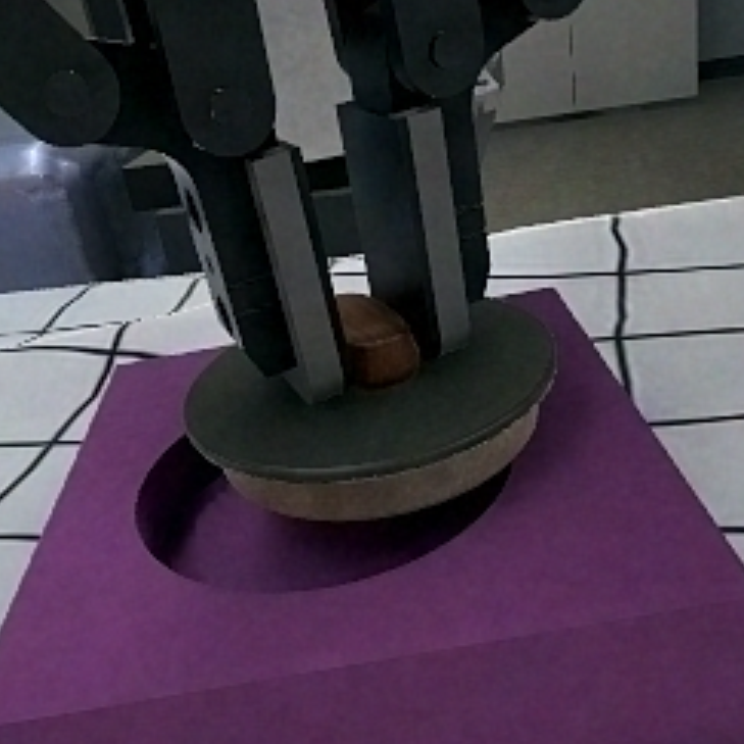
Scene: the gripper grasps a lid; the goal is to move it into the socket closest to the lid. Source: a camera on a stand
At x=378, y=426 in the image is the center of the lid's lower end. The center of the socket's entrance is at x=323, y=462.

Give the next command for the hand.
Move the lid 10.1 mm left and 5.5 mm to the near side. Then push it straight in.
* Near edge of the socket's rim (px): x=341, y=585
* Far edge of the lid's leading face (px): x=360, y=360
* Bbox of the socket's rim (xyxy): [135, 371, 513, 592]
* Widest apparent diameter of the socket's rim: 386 px
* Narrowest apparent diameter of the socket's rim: 207 px
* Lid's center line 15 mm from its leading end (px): x=362, y=347
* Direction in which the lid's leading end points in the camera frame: [0.18, 0.88, 0.43]
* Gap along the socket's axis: 1.1 mm
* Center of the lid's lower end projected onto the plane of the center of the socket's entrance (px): x=379, y=432
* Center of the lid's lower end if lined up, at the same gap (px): x=321, y=456
